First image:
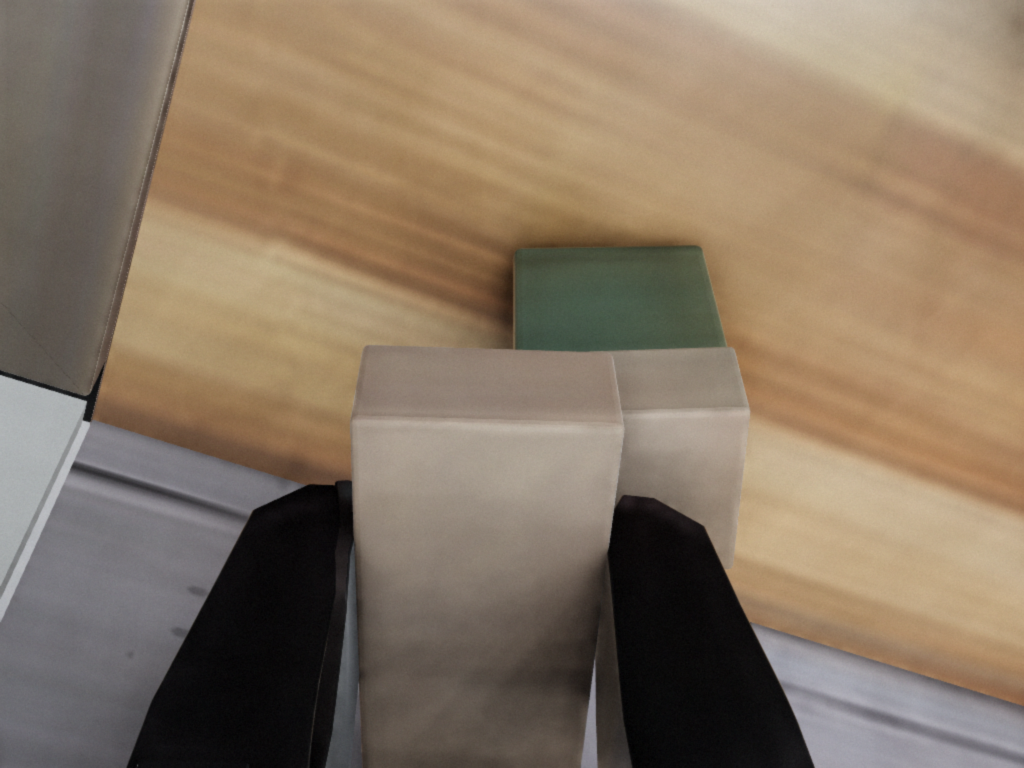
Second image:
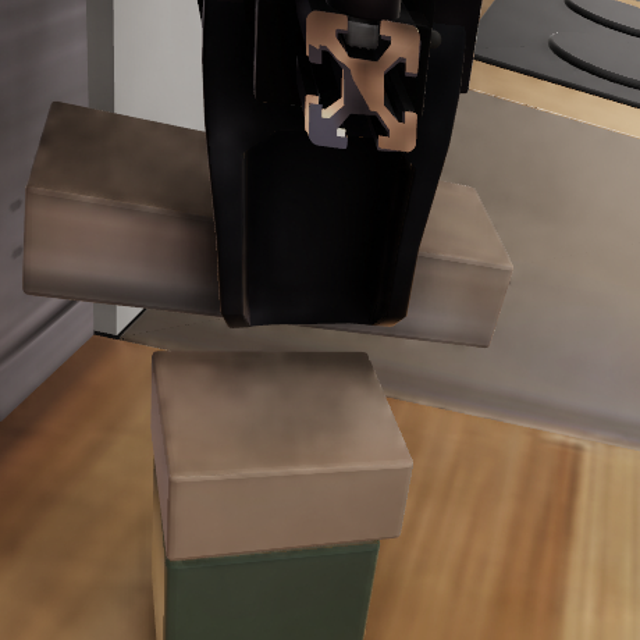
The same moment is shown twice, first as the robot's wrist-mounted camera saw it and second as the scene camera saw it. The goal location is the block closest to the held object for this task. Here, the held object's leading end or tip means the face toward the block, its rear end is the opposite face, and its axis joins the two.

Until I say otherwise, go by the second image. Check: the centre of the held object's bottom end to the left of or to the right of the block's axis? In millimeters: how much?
left, 2.1 mm

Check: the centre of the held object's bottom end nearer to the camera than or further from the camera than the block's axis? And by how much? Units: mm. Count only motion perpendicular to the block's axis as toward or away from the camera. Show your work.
The second image: leading end at [277, 277], block at [282, 405]
The first image: leading end at [479, 543], block at [633, 498]
Let g be the gap along the axis, d the offset away from the second image's camera, and s the offset to the right in the second image
s ≈ -2.1 mm
In the second image it looks 19.1 mm out along the axis: 0.82 g + 0.57 d + 0.01 s = 19.1
In the first image it looks -20.1 mm across the axis (right is positive): -0.96 d + 0.3 s = -20.1
Solving: g = 9.2 mm, d = 20.3 mm
Answer: further, 20.3 mm

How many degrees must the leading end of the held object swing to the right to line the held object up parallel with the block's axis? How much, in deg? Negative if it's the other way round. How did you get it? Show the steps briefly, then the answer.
Leading end at [277, 277]
10 mm back along its center line: [287, 216]
If it were straight, that would be at [282, 215]
The difference has a component of 5.4 px to the right
At about 7.63 px/mm, that's 5.4 / 7.63 = 0.7 mm
Its rear end leans asin(0.7 / 10) = 4° that way, so its leading end points to the left
Answer: 4

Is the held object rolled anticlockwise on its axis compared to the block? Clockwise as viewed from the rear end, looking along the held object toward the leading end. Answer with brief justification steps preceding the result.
Across its leading end, its midline runs from [35, 243] to [471, 304]
Matched to the block, that would run from [33, 252] to [467, 296]
So it's rolled about 5° clockwise
Answer: no

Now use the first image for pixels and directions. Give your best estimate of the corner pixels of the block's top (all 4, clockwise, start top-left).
[519, 415], [754, 409], [735, 572], [526, 577]

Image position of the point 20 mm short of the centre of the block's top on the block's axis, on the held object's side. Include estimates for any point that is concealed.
[647, 614]

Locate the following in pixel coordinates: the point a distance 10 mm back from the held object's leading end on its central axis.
[478, 599]

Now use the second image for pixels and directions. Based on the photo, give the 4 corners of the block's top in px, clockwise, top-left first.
[149, 347], [369, 349], [417, 464], [166, 478]

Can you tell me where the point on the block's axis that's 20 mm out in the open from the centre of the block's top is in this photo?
[294, 277]

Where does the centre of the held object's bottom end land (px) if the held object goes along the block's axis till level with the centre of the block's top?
[272, 329]

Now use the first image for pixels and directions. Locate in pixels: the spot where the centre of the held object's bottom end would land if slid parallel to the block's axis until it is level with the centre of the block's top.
[481, 493]

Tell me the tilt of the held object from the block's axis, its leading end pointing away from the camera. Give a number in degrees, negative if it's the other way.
4

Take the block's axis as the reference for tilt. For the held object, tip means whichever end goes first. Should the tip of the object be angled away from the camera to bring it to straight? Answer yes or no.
no
